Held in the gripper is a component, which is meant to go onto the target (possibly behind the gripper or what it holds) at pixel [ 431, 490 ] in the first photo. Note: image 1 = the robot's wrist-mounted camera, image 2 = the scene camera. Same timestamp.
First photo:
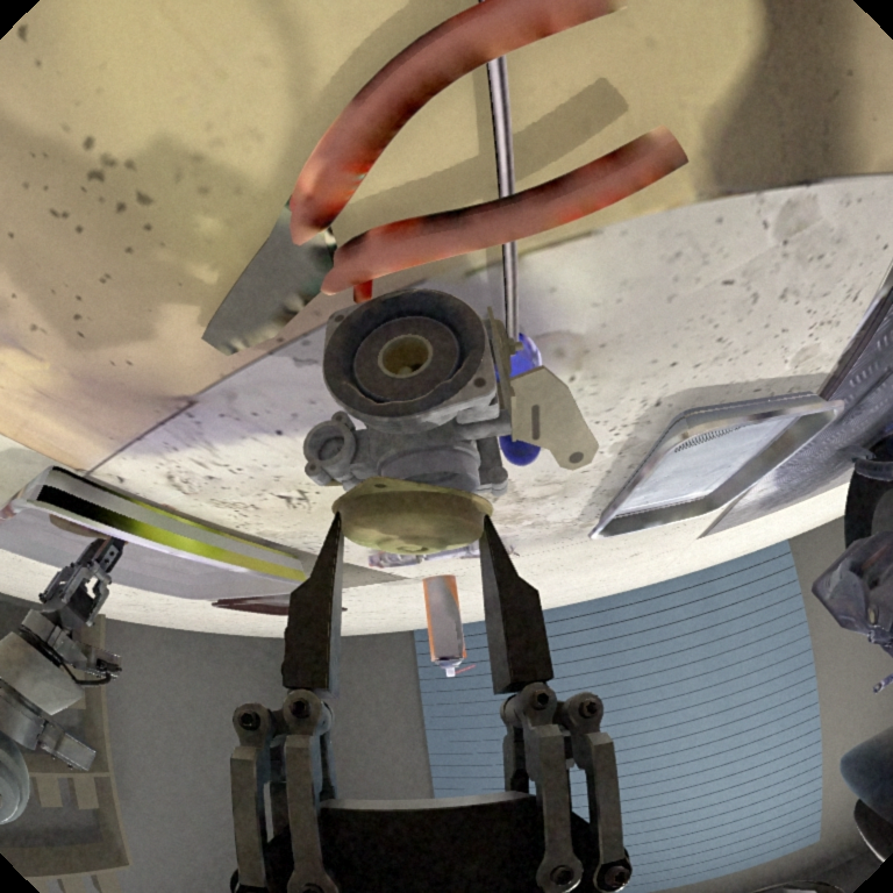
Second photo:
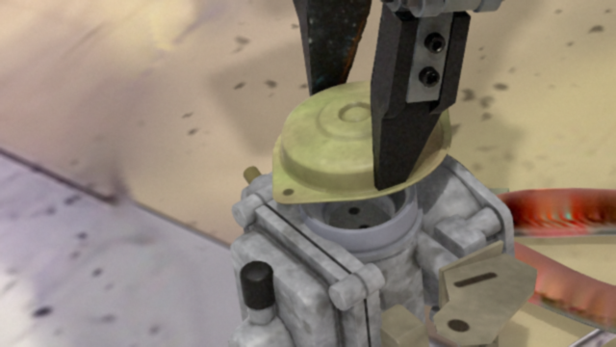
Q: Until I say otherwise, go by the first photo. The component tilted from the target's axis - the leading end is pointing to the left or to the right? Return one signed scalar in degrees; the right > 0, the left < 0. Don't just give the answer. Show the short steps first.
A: Leading end at [412, 512]
10 mm back along its center line: [412, 542]
If it were straight, that would be at [415, 542]
The difference has a component of 3.0 px to the left
At about 3.15 px/mm, that's 3.0 / 3.15 = 1.0 mm
Its tail end leans asin(1.0 / 10) = 6° that way, so its leading end points to the right
Answer: 6

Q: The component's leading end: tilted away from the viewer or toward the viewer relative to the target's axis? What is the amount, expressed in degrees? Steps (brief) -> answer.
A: Leading end at [412, 512]
10 mm back along its center line: [412, 542]
If it were straight, that would be at [415, 542]
The difference has a component of 0.2 px away from the viewer
At about 0.77 px/mm, that's 0.2 / 0.77 = 0.3 mm
Its tail end leans asin(0.3 / 10) = 2° that way, so its leading end points toward the viewer
Answer: Toward, 2°

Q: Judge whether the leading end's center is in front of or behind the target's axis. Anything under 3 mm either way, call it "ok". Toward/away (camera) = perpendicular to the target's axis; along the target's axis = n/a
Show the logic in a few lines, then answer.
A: The first photo: leading end at [412, 512], target at [431, 490]
The second photo: leading end at [361, 146], target at [357, 192]
Let g be the gap along the axis, d the offset away from the first photo's camera, and s the offset to the right in the first photo
s ≈ -7.2 mm
In the first photo it looks 6.5 mm out along the axis: 0.93 g + 0.36 d + 0.01 s = 6.5
In the second photo it looks 2.7 mm across the axis (right is positive): -0.9 d + 0.44 s = 2.7
Solving: g = 9.6 mm, d = -6.5 mm
Answer: In front

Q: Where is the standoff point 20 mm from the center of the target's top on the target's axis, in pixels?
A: [437, 546]

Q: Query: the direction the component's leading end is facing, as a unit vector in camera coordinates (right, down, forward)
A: [-0.02, -0.90, 0.44]

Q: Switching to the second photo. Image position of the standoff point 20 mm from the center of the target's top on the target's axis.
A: [351, 139]

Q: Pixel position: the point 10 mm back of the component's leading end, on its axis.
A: [356, 117]

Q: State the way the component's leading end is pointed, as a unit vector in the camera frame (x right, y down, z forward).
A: [0.16, 0.80, 0.58]

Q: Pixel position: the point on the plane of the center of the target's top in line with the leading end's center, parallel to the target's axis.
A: [364, 171]

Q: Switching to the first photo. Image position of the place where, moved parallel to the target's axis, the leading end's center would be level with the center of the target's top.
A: [410, 485]

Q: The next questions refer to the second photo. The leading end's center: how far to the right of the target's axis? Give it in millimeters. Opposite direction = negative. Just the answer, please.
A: 2.7
